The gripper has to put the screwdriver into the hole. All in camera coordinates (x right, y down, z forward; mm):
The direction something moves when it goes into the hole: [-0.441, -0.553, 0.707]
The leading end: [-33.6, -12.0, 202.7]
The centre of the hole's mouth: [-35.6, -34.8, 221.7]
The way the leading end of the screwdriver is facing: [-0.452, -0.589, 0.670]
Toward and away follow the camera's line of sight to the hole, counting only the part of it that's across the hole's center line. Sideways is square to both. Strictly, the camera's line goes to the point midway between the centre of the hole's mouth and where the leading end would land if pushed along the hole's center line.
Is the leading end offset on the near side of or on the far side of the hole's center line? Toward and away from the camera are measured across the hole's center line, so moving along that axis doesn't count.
Far side
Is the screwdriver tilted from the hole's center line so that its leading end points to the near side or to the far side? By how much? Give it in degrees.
3° to the near side
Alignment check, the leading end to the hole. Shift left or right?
Right
